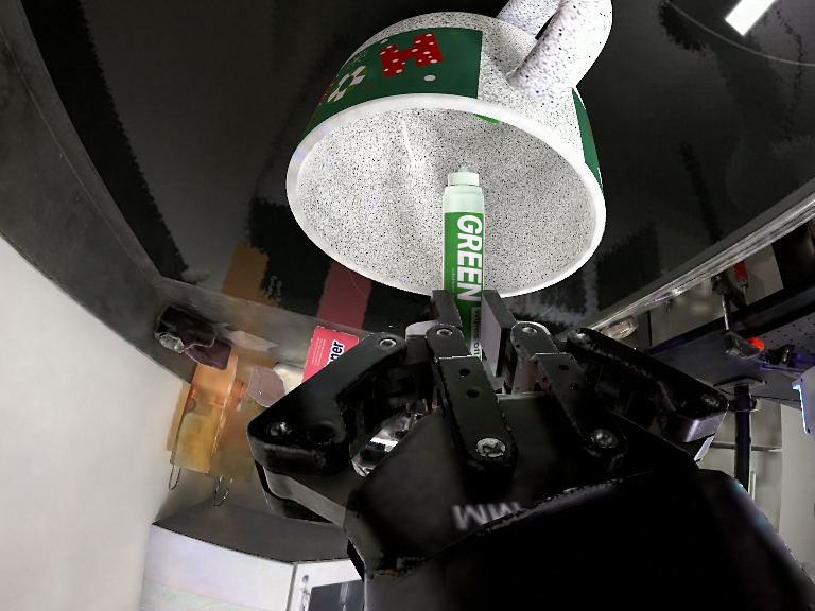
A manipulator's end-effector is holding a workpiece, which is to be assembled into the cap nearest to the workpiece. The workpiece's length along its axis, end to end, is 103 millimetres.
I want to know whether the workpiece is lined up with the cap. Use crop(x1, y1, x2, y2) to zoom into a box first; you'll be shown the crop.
crop(360, 50, 570, 260)
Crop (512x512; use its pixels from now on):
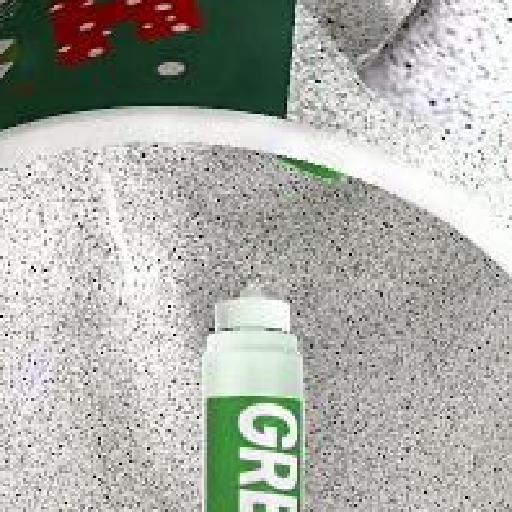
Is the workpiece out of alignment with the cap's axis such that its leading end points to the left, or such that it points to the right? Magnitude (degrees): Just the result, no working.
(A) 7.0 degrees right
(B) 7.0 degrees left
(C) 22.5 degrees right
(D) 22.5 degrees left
D
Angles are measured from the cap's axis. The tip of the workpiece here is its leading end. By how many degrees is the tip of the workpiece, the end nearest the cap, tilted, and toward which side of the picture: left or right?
22.5° to the left
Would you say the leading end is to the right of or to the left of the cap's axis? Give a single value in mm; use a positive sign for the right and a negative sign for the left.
0
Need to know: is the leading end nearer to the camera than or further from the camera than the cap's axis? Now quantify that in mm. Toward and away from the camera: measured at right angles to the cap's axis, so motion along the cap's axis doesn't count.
Hard to tell from this view: probably between 14 mm nearer and 2 mm nearer. I'd look again from closer, or from another side.
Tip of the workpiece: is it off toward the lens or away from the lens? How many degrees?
Away from the lens, 10.6°
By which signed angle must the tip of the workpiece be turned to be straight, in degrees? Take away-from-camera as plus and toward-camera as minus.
-10.6°
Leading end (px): (251, 285)
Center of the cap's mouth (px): (305, 164)
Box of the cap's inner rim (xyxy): [268, 147, 342, 180]
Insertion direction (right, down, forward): [0.37, -0.88, -0.31]
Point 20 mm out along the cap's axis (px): (264, 261)
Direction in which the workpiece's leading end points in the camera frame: [0.00, -0.99, -0.12]
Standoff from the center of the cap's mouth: 25 mm
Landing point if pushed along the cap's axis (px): (304, 159)
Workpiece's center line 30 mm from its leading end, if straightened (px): (187, 437)
